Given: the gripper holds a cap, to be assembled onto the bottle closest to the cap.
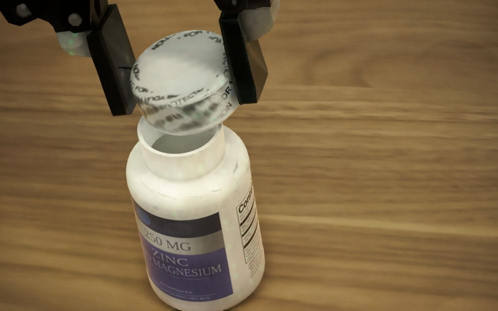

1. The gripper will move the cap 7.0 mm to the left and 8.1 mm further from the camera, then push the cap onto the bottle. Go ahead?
Not yet. That move goes the wrong way. Tilt the cap's tail end 9° to the right and 3° nearer to the camera, pivoting on its lower end. Shift the cap 7.0 mm to the left and 8.1 mm nearer to the camera. Then slide it straight on.

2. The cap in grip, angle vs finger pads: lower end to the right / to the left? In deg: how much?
0°

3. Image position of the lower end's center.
[194, 99]

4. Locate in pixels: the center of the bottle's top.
[179, 125]

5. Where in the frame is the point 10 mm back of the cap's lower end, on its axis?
[186, 79]

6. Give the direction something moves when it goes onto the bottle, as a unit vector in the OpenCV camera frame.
[0.11, 0.69, 0.72]

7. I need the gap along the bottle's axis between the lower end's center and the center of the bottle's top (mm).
4.0

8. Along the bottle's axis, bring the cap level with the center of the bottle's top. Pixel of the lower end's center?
[195, 107]
